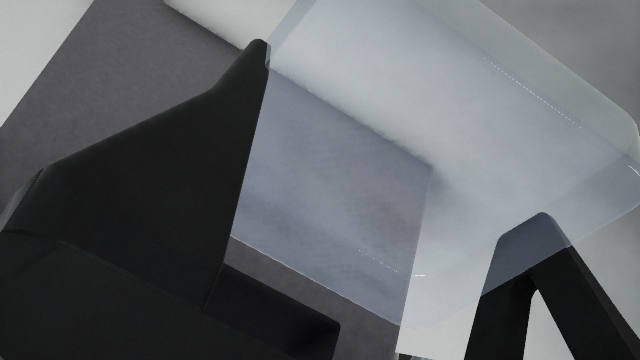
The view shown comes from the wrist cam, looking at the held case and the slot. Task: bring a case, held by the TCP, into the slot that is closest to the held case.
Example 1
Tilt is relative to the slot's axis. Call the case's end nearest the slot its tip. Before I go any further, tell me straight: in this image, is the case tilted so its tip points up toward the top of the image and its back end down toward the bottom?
No

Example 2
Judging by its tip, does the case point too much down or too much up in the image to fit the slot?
down

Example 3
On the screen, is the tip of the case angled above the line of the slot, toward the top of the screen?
No

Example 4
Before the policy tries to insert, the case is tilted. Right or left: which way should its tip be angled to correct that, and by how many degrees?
Right, 5 degrees

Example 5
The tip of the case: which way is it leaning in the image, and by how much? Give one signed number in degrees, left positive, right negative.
5°

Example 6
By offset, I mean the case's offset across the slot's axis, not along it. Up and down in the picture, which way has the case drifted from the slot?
Up

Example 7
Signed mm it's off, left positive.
-13.2 mm
